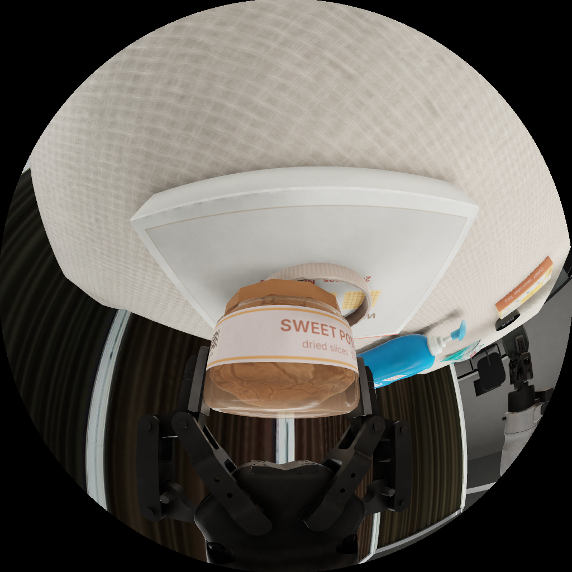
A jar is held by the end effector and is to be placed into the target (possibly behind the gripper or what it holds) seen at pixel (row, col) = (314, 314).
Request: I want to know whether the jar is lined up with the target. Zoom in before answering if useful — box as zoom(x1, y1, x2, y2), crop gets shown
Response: zoom(140, 180, 470, 510)
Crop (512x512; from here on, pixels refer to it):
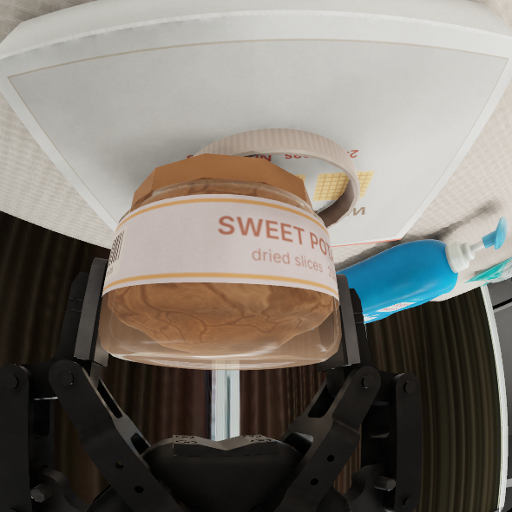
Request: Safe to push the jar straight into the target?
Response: Not yet. Swing the jar's tail end 2° away from the viewer, pivoting on its leading end. Move the jar 20.9 mm to the right and 6.6 mm away from the viewer. Then guide it straight in.
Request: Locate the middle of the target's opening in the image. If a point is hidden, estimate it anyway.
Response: [270, 209]
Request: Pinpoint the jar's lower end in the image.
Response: [222, 213]
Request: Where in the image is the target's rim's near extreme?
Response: [275, 154]
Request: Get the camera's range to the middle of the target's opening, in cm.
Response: 14.0 cm
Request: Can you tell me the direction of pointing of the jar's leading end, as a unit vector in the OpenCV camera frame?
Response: [0.01, -0.76, 0.65]
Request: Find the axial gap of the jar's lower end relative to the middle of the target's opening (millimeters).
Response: 4.9 mm
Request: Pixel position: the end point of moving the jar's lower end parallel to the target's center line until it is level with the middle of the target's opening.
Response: [222, 203]
